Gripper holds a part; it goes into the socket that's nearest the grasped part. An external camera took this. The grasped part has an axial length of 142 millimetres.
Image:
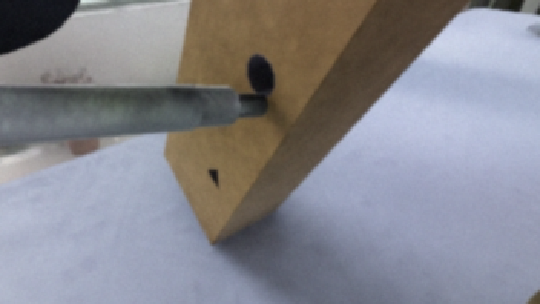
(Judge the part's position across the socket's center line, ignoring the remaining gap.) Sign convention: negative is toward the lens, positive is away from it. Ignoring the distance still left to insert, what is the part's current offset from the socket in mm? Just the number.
1.8
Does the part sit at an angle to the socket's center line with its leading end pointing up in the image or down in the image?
down
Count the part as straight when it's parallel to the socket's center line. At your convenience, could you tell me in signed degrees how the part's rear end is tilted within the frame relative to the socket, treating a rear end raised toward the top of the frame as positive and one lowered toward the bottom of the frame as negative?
+13°
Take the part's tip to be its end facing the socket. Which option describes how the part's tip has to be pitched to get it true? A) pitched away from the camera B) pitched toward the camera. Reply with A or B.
B
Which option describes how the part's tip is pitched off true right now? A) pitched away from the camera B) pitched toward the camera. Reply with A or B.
A
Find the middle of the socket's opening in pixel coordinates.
x=260, y=76
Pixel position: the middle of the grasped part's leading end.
x=259, y=105
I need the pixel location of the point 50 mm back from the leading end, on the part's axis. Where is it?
x=34, y=111
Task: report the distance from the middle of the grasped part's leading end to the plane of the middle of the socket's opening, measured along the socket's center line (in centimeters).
0.15 cm
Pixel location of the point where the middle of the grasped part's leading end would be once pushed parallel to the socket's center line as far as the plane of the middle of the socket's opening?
x=264, y=103
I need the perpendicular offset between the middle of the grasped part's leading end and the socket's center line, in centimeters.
0.71 cm
